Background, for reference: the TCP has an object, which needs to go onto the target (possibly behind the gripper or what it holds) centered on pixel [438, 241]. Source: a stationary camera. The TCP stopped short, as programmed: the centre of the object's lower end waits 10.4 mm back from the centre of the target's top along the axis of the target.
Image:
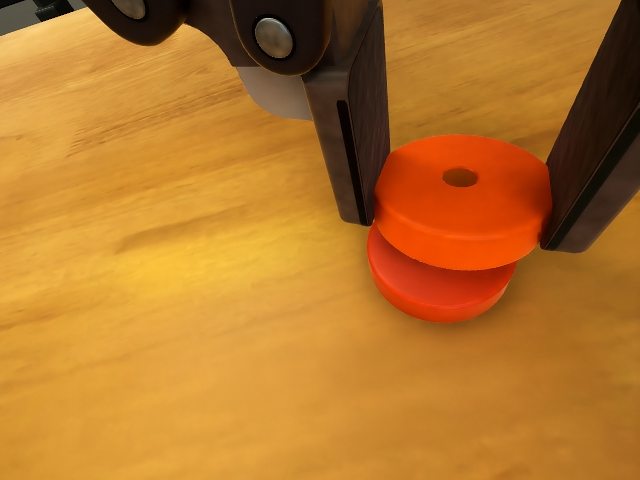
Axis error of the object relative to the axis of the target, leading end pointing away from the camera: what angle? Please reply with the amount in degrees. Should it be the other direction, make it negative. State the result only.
-11
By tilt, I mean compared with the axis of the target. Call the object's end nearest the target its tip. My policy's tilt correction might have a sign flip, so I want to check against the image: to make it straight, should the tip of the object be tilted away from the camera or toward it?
The tip should be tilted away from the camera.
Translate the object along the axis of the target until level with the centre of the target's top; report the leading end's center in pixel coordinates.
(449, 237)
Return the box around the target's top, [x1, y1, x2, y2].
[366, 187, 518, 308]
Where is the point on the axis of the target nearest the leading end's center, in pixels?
(441, 215)
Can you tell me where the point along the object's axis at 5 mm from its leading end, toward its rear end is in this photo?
(456, 193)
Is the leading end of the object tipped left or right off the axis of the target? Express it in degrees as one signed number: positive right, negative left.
0
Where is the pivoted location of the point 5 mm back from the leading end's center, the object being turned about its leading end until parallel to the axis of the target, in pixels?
(456, 196)
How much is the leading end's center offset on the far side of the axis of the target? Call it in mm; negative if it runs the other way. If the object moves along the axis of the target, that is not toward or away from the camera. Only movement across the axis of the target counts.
1.8
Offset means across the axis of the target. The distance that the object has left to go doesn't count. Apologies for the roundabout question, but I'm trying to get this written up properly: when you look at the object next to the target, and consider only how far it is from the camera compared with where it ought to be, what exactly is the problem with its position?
It's too far from the camera
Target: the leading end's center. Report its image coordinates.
(453, 211)
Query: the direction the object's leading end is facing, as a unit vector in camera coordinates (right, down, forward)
[0.13, 0.70, 0.70]
